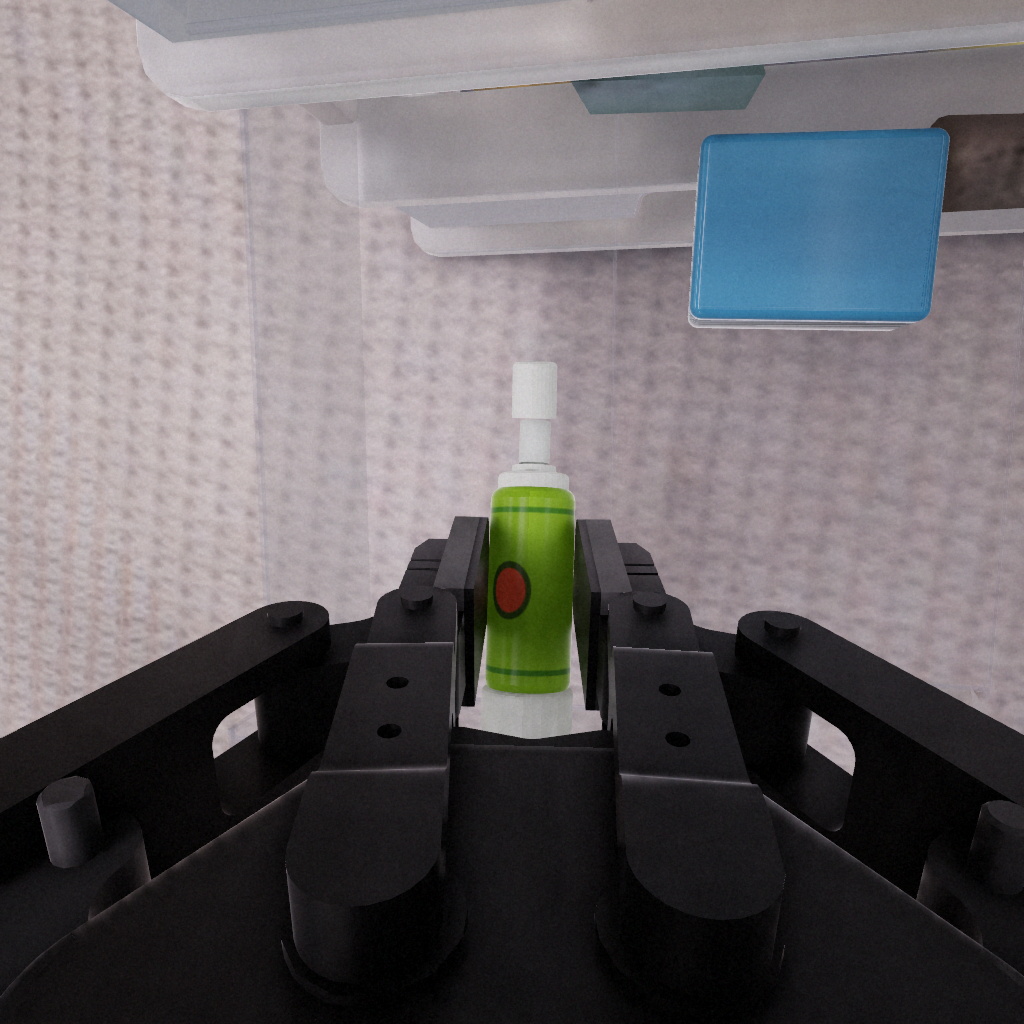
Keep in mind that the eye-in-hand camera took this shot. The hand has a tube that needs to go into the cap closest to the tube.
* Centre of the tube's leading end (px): [535, 422]
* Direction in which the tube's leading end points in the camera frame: [0.03, -1.00, 0.06]
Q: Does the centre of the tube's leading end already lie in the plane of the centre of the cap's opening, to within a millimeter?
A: Yes
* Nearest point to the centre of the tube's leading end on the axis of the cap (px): [534, 422]
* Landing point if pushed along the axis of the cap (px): [535, 417]
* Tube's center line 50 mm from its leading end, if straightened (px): [531, 651]
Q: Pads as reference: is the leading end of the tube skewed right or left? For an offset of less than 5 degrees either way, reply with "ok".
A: ok
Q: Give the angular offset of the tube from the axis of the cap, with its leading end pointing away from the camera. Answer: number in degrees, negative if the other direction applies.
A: 11.5
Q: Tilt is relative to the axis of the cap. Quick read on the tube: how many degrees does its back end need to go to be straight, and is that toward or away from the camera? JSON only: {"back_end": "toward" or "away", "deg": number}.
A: {"back_end": "away", "deg": 11.5}
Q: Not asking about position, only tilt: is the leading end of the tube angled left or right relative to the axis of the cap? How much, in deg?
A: Right, 0.7 degrees
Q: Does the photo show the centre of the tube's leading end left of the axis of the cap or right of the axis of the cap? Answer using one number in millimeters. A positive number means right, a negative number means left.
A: 0
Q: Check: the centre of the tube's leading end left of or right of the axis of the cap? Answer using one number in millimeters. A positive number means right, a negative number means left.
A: 0
